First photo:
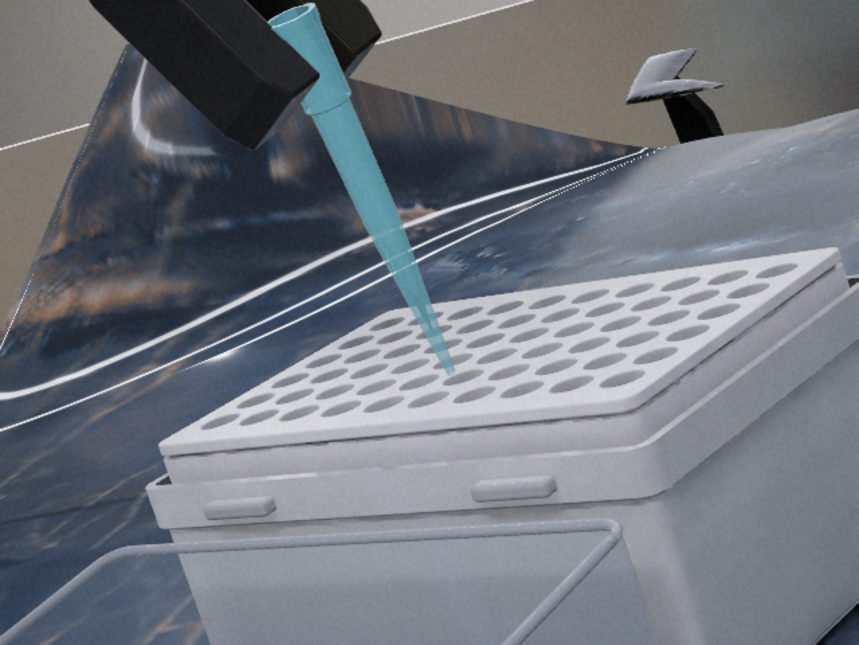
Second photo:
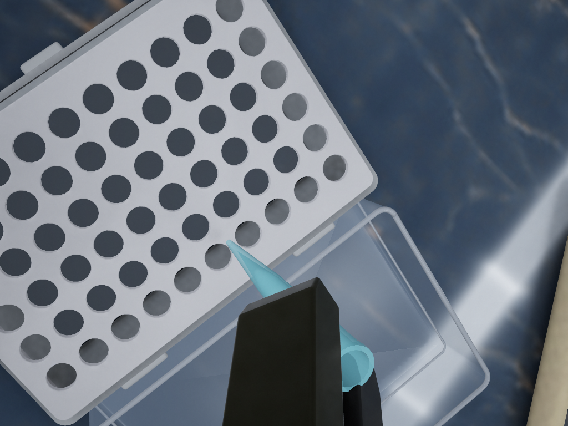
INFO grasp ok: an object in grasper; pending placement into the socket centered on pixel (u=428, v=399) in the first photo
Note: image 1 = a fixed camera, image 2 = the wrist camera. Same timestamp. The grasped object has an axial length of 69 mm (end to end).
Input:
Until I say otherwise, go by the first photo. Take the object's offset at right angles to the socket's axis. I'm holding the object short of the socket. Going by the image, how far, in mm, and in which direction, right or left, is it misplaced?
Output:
5 mm, right

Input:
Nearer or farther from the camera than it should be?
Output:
nearer

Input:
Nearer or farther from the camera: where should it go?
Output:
farther

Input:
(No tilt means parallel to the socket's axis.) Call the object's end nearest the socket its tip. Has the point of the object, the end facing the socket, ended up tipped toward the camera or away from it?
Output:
Away from it

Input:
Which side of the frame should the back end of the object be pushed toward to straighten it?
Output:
Right

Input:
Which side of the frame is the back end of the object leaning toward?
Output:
Left

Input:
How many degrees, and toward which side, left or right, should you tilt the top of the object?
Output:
6.0 degrees, right
